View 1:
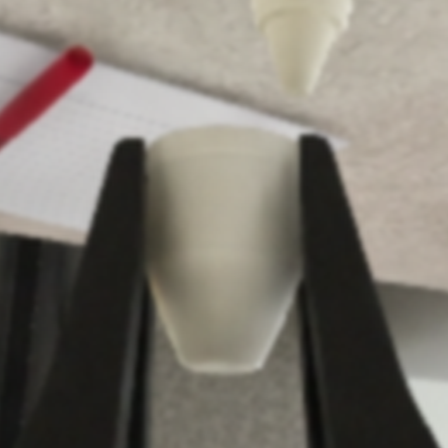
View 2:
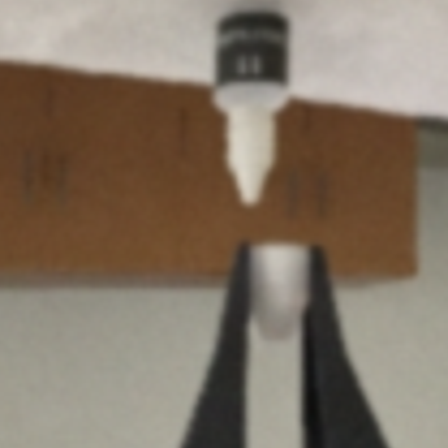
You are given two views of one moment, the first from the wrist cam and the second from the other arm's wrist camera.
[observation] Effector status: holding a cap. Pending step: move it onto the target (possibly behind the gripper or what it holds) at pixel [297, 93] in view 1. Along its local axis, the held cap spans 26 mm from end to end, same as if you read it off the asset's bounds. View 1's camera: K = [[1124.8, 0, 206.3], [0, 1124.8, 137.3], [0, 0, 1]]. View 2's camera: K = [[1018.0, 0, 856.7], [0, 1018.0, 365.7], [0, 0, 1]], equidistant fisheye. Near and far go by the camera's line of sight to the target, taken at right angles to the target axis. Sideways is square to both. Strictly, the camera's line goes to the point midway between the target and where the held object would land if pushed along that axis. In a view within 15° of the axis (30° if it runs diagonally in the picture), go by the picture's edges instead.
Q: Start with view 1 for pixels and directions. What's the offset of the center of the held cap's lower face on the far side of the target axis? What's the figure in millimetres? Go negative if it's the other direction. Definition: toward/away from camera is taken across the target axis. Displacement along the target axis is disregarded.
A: -9

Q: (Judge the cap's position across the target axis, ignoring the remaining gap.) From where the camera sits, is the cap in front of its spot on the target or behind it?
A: in front

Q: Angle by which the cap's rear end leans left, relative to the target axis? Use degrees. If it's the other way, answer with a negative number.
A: -1.1

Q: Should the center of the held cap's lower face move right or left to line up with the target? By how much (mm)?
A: right, 9 mm

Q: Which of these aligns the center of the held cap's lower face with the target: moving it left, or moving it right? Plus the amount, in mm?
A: right, 9 mm
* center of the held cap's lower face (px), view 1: (226, 153)
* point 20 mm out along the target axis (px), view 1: (294, 240)
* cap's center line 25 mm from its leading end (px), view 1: (221, 362)
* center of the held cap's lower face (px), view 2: (277, 249)
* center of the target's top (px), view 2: (250, 202)
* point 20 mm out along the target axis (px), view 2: (250, 275)
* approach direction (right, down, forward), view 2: [-0.05, -1.00, -0.01]
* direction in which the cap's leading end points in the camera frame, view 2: [-0.05, -1.00, 0.01]
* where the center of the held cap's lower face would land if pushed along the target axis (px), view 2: (277, 207)
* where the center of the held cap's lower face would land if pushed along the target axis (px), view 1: (230, 63)
